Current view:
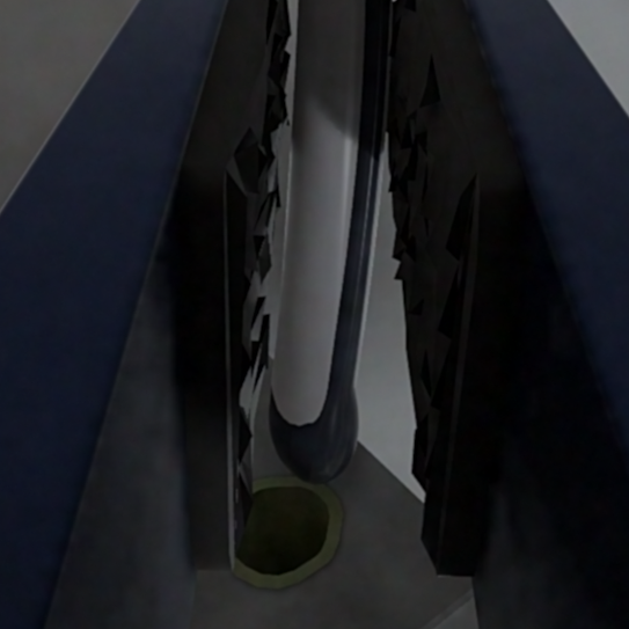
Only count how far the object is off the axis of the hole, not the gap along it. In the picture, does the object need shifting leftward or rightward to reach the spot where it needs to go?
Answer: It needs shifting leftward.
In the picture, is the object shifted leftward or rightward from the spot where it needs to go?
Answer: It's shifted rightward.
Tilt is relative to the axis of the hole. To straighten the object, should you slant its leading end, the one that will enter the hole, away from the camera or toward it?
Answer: toward
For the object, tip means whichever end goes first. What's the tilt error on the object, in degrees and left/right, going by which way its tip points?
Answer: 11° left
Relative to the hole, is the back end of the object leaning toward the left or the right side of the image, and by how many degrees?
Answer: Toward the right side, 11 degrees
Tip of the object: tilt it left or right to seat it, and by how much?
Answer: Right by 11°
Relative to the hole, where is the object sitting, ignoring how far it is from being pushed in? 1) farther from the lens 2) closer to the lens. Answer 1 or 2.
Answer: 1
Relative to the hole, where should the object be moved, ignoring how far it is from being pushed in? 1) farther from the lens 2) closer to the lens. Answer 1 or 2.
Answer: 2
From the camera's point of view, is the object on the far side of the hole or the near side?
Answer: The far side
